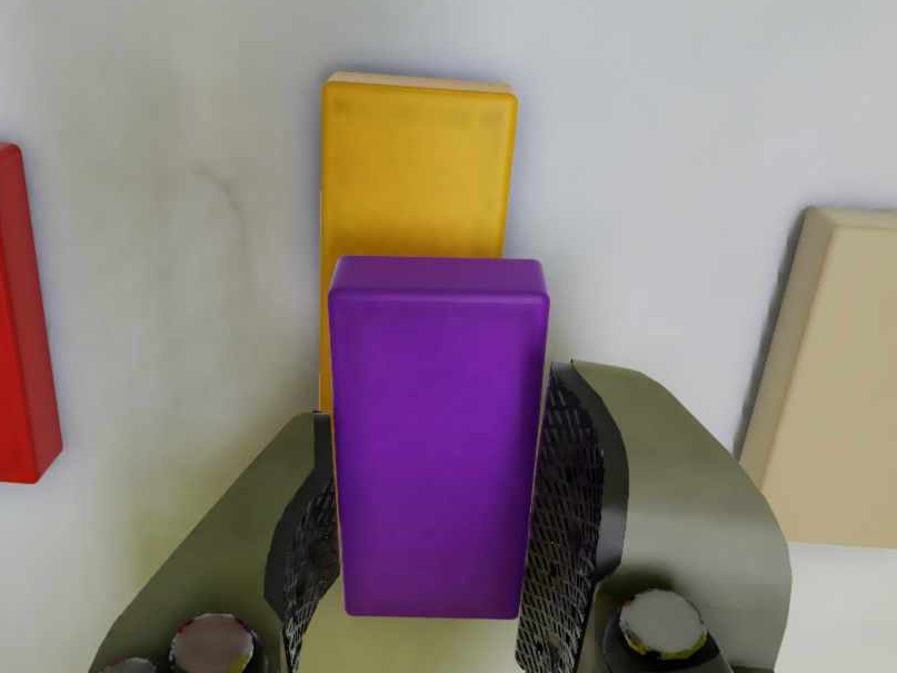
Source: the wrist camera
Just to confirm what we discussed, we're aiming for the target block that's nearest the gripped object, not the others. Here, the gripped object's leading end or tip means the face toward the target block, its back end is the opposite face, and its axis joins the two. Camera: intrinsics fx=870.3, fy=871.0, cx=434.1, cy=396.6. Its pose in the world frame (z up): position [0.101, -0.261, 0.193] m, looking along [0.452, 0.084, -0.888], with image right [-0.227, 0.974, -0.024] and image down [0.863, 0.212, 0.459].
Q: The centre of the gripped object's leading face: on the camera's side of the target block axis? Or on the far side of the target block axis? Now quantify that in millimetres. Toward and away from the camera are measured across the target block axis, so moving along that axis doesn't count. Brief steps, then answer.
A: Leading end at [436, 428], target block at [404, 366]
Gap along the axis ≈ 11.5 mm
Pushed straight on, it lands at [437, 395]
Its miss has a component of 26.7 px away from the camera
Scale that way ≈ 5.27 px/mm
Offset = 26.7 / 5.27 = 5.1 mm
=> far side, 5.1 mm
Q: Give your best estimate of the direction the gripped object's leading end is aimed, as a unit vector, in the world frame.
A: [-0.08, -0.03, -1.00]
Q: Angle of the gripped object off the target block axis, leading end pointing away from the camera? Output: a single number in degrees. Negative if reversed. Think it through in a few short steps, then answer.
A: Leading end at [436, 428]
10 mm back along its center line: [435, 466]
If it were straight, that would be at [434, 461]
The difference has a component of 4.6 px away from the camera
At about 5.69 px/mm, that's 4.6 / 5.69 = 0.8 mm
Its back end leans asin(0.8 / 10) = 5° that way, so its leading end points towards the camera
=> -5
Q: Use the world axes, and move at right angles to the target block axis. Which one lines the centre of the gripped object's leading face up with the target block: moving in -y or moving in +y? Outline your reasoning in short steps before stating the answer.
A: Move right ≈ -6.0 mm, along [-0.15, 0.99, 0.00]
Move away from the camera ≈ -5.1 mm, along [0.99, 0.15, 0.00]
y: -6.0 × 0.99 + -5.1 × 0.15 = -6.7 mm
=> -y
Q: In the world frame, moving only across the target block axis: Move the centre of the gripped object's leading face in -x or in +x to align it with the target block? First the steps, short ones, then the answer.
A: Move right ≈ -6.0 mm, along [-0.15, 0.99, 0.00]
Move away from the camera ≈ -5.1 mm, along [0.99, 0.15, 0.00]
x: -6.0 × -0.15 + -5.1 × 0.99 = -4.1 mm
=> -x
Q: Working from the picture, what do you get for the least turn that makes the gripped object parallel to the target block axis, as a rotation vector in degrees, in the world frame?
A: [2, -4, 0]
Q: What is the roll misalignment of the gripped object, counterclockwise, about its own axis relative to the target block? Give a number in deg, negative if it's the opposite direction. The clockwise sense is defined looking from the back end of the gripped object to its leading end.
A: 3
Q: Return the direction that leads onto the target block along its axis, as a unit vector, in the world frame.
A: [0.00, 0.00, -1.00]
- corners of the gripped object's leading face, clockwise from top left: [336, 251], [543, 256], [515, 569], [350, 565]
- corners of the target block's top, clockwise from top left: [318, 79], [522, 93], [470, 582], [316, 572]
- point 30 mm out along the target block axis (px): [393, 459]
